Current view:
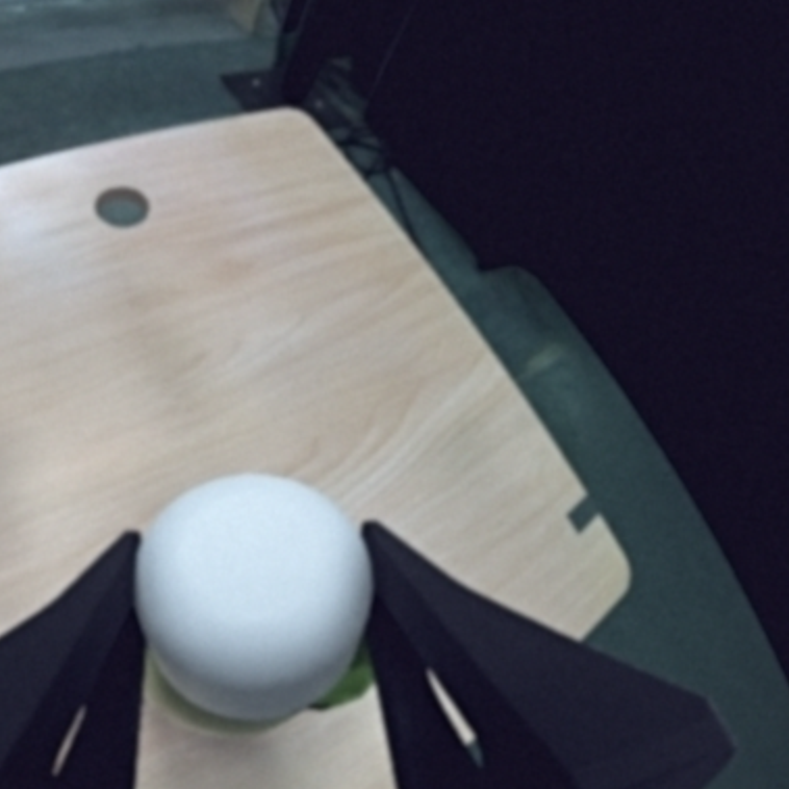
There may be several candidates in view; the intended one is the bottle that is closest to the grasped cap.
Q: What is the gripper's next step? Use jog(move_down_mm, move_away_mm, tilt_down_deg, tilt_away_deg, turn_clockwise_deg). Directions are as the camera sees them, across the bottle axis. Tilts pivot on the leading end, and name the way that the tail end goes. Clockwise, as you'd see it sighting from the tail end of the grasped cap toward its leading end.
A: jog(6.2, 15.9, 22, 7, 0)
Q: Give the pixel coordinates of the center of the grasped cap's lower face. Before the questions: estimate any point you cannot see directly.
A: (253, 621)
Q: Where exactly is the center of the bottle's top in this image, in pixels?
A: (319, 630)
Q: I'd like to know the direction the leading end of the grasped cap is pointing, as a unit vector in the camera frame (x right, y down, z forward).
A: [0.00, 0.79, 0.62]
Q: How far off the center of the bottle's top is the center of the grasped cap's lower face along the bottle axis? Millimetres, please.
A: 8.4 mm
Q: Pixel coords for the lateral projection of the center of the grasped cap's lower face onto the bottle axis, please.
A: (332, 627)
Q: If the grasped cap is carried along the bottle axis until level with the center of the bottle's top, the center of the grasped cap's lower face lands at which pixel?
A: (244, 625)
